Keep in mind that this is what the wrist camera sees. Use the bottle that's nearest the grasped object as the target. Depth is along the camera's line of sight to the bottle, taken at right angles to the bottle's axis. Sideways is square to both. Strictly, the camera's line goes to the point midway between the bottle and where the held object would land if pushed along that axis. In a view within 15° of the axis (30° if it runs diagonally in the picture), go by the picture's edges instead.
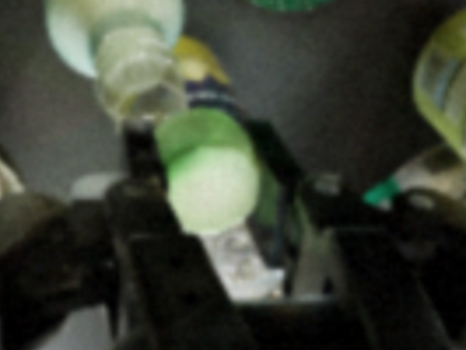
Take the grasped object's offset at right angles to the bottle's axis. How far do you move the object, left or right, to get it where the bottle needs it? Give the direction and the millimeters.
7.0 mm left

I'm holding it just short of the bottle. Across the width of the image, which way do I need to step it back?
To the left.

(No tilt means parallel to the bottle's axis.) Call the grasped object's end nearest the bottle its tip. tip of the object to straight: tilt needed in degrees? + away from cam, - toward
-7°

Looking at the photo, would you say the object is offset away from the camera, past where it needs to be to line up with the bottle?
Yes

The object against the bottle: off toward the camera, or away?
away
